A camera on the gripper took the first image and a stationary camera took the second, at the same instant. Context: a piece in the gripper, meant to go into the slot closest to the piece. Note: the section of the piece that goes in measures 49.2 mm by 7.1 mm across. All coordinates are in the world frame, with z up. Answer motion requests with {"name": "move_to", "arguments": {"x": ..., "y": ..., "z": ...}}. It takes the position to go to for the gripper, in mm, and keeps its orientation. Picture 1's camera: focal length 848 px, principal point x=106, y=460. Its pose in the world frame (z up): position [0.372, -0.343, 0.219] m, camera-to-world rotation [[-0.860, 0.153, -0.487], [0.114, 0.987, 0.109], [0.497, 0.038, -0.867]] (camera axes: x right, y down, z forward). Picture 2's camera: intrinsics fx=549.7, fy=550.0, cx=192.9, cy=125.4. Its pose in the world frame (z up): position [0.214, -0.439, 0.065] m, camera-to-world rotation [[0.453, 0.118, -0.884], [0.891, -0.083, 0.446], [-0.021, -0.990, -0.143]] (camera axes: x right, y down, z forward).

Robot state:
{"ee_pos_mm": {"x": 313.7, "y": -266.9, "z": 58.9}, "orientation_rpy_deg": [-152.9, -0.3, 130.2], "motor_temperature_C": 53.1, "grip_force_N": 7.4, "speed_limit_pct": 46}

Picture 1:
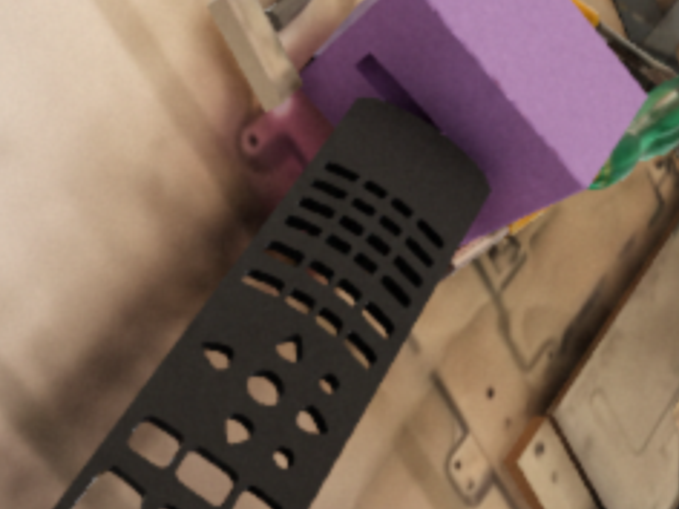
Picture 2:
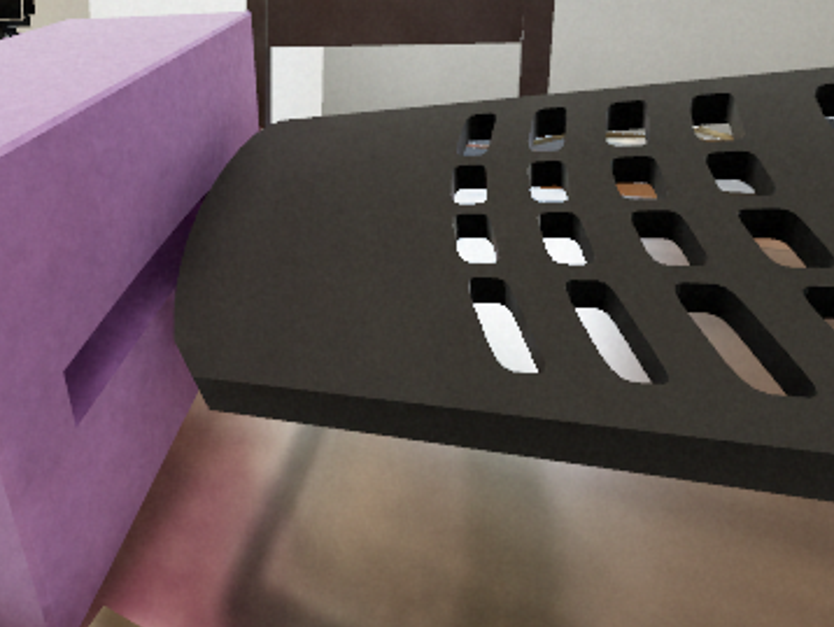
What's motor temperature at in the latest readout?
53.1 C
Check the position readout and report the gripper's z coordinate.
58.9
